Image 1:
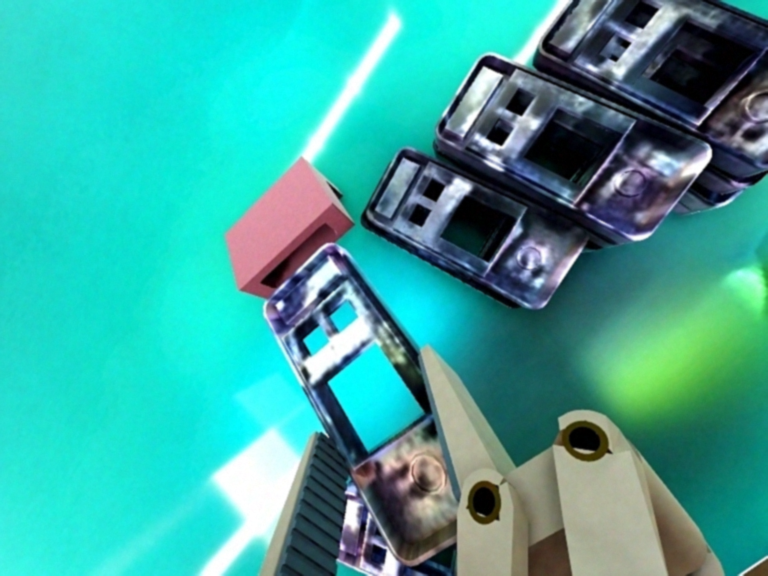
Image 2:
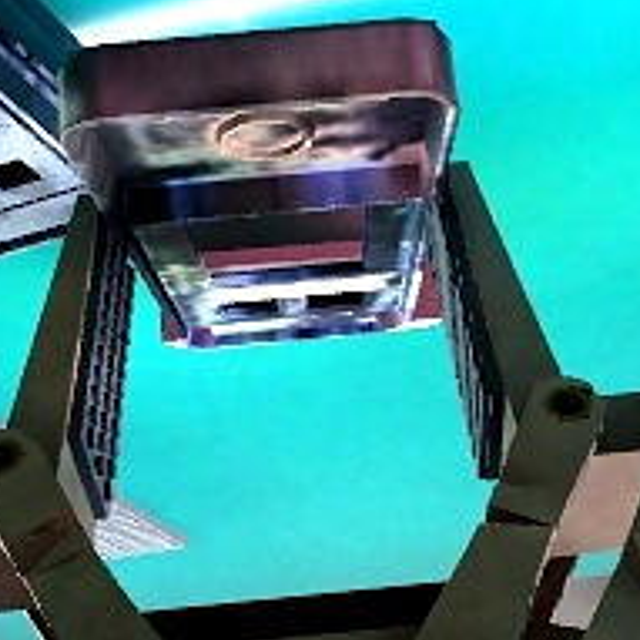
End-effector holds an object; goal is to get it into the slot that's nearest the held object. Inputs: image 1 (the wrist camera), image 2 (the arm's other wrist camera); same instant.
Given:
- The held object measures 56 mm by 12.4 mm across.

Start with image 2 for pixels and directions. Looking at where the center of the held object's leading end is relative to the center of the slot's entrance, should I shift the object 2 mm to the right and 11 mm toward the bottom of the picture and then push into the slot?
Not yet. That move goes the wrong way. Tilt the object's tail end 3° to the right and 12° toward the bottom of the picture, pivoting on its leading end. Shift the object 2 mm to the right and 11 mm toward the top of the picture. Then slide it straight in.
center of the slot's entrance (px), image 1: (298, 257)
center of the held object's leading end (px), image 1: (301, 275)
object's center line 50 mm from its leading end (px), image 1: (350, 352)
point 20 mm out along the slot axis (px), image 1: (308, 280)
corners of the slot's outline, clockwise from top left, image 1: (258, 282), (324, 222), (338, 233), (275, 289)
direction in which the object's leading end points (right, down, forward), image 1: [-0.57, -0.75, 0.32]
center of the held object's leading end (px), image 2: (296, 318)
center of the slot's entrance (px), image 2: (303, 284)
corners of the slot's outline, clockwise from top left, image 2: (198, 269), (403, 252), (407, 299), (201, 316)
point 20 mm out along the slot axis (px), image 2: (304, 277)
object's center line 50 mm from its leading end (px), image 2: (285, 255)
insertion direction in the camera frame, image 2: [-0.06, 0.08, 1.00]
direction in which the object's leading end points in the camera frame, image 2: [-0.01, 0.28, 0.96]
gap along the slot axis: 23 mm
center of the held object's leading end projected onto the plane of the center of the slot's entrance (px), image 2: (295, 323)
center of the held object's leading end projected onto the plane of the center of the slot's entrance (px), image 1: (289, 247)
